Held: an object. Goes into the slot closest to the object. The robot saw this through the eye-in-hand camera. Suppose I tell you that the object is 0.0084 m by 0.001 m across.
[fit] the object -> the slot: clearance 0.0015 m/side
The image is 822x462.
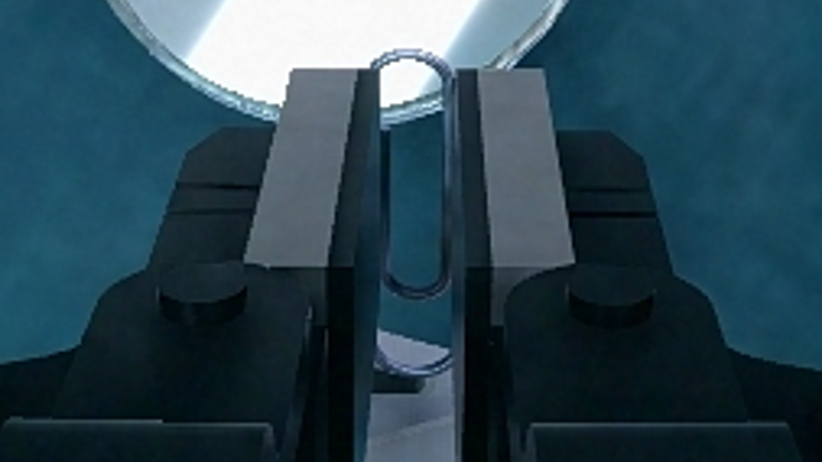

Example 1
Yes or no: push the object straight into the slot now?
No. Turn the object 7° anticlockwise, as seen from its rear end. Shift the object 4.9 mm to the left and 1.8 mm further from the camera. Then slide it straight in.
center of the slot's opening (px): [354, 381]
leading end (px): [414, 377]
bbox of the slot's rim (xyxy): [283, 369, 424, 393]
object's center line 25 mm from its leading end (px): [415, 91]
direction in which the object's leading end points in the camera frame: [-0.02, 0.94, 0.34]
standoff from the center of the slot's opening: 1.3 mm
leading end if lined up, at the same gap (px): [354, 367]
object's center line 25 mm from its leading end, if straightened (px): [416, 90]
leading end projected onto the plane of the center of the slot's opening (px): [414, 391]
